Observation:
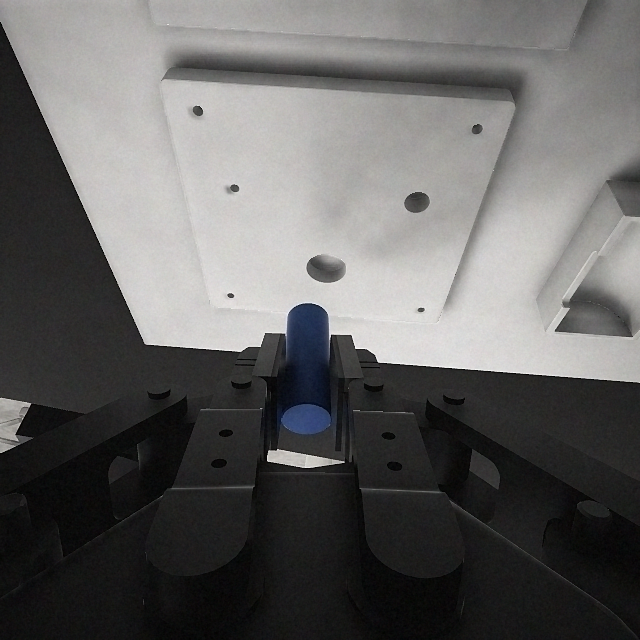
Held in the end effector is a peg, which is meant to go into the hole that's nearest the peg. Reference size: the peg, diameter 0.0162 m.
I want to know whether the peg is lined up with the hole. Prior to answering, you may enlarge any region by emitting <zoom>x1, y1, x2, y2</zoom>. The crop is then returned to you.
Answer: <zoom>150, 180, 440, 470</zoom>
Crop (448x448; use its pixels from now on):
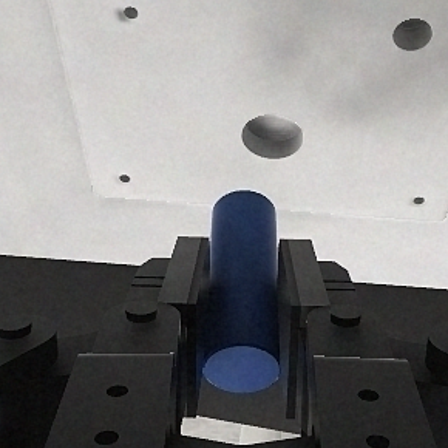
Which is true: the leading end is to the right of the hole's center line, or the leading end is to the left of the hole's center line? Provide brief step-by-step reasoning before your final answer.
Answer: Leading end at (244, 213), hole at (272, 137)
Gap along the axis ≈ 29.5 mm
Pushed straight in, it lands at (253, 132)
Its miss has a component of 19.5 px to the left
Scale that way ≈ 3.57 px/mm
Offset = 19.5 / 3.57 = 5.5 mm
=> left
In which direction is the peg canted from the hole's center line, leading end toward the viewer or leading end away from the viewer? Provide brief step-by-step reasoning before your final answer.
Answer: Leading end at (244, 213)
30 mm back along its center line: (242, 301)
If it were straight, that would be at (232, 316)
The difference has a component of 13.3 px toward the viewer
At about 2.32 px/mm, that's 13.3 / 2.32 = 5.7 mm
Its rear end leans asin(5.7 / 30) = 11° that way, so its leading end points away from the viewer
=> away
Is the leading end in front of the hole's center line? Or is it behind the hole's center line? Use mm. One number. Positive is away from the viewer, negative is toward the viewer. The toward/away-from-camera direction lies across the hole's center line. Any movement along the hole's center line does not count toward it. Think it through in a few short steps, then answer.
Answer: Leading end at (244, 213), hole at (272, 137)
Gap along the axis ≈ 29.5 mm
Pushed straight in, it lands at (253, 132)
Its miss has a component of 3.6 px toward the viewer
Scale that way ≈ 2.54 px/mm
Offset = 3.6 / 2.54 = 1.4 mm
=> -1.4
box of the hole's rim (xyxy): [242, 115, 303, 158]
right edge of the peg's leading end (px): (275, 215)
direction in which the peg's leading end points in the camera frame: [-0.01, -0.65, 0.76]
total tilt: 12 degrees
